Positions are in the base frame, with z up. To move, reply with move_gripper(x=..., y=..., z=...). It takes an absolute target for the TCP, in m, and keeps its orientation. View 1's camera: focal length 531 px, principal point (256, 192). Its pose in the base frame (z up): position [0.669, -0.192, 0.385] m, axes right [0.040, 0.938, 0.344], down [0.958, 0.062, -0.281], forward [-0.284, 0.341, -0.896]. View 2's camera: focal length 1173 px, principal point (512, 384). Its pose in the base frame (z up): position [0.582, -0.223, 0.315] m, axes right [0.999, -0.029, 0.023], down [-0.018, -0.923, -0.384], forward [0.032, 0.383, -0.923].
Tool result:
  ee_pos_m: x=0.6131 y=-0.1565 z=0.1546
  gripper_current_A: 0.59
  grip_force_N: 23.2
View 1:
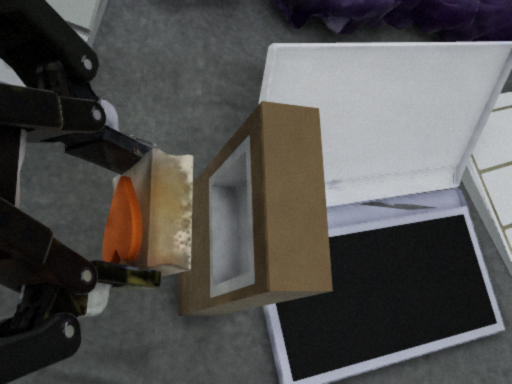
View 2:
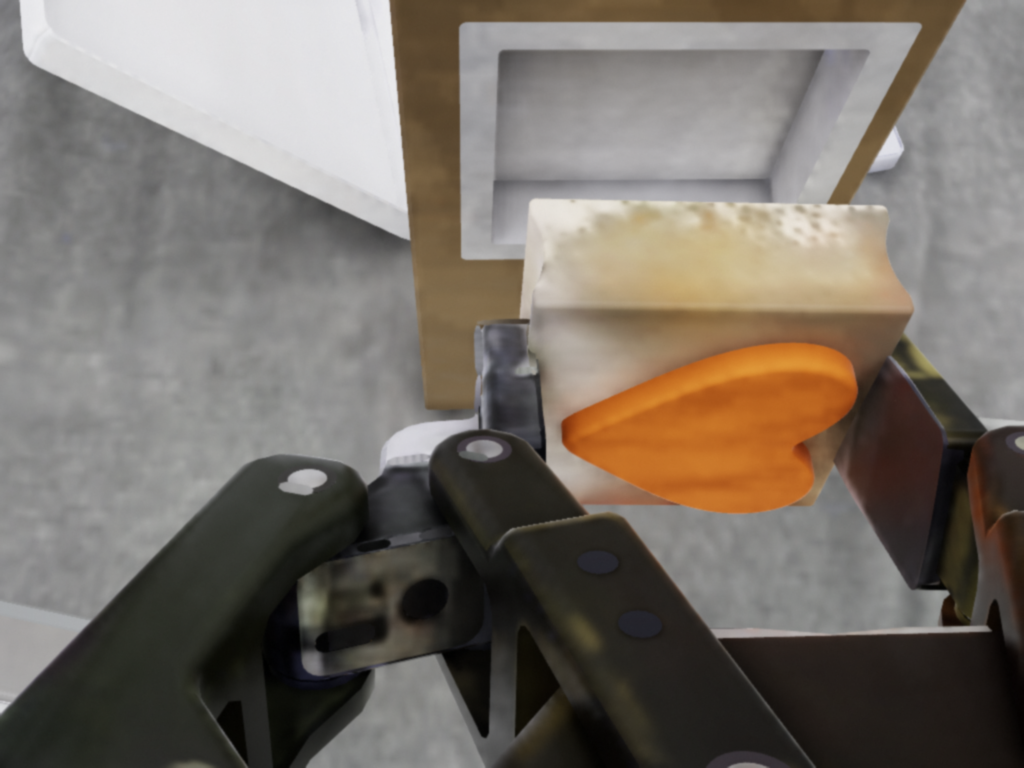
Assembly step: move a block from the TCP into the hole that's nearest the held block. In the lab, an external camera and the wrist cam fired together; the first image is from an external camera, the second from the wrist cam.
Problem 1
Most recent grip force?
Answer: 23.2 N
